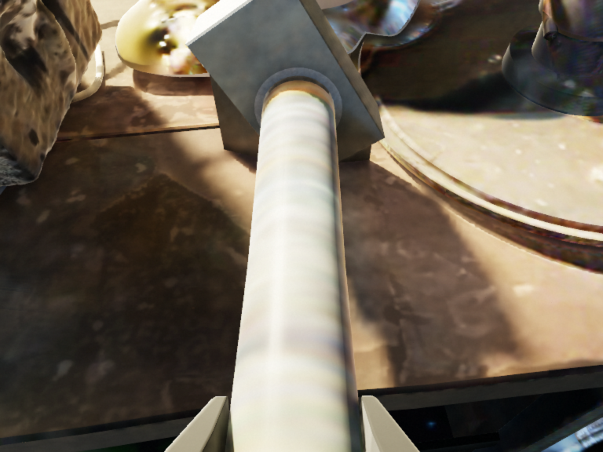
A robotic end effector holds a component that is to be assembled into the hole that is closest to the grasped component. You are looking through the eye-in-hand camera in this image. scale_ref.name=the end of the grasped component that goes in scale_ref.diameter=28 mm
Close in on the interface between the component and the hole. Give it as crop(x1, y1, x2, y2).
crop(160, 20, 490, 350)
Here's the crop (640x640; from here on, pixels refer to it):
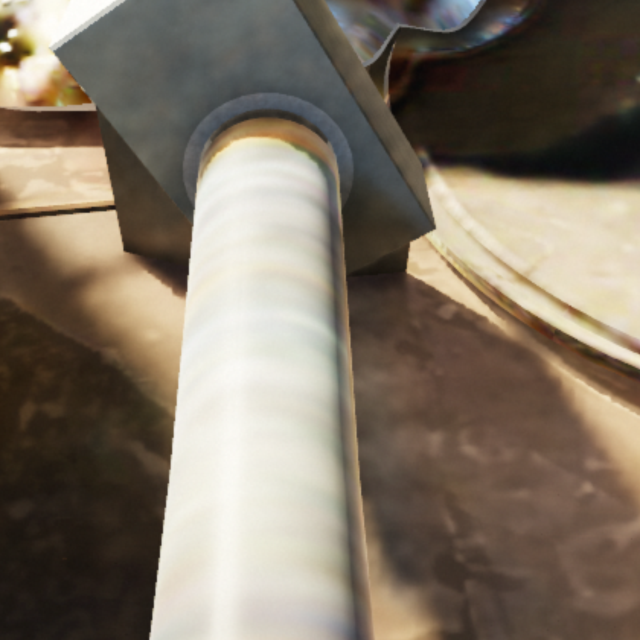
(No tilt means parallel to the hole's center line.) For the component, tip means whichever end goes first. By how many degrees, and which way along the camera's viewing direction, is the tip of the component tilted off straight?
4° toward the camera
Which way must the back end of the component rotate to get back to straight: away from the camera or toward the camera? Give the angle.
Toward the camera, 4°
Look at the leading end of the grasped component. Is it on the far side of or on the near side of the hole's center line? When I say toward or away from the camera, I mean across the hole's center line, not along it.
Near side
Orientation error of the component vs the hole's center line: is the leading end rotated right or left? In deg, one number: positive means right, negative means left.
0
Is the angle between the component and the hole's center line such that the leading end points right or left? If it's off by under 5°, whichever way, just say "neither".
neither
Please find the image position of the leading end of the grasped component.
(268, 179)
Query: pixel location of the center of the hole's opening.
(268, 174)
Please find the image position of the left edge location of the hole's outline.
(198, 172)
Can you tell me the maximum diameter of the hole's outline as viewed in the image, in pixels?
139
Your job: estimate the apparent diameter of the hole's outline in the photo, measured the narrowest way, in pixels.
125
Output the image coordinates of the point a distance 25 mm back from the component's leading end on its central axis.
(267, 254)
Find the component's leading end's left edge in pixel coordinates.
(198, 177)
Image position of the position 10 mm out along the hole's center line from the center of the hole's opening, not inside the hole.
(267, 199)
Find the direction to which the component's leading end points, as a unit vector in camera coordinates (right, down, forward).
[0.00, -0.71, 0.70]
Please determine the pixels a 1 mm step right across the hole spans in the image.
4.8
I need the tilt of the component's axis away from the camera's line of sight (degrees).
32
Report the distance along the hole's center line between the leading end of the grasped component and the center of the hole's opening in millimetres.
5.9 mm
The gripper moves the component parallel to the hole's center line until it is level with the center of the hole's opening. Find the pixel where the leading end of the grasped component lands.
(268, 165)
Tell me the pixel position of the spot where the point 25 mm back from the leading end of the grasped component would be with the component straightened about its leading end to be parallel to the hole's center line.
(267, 247)
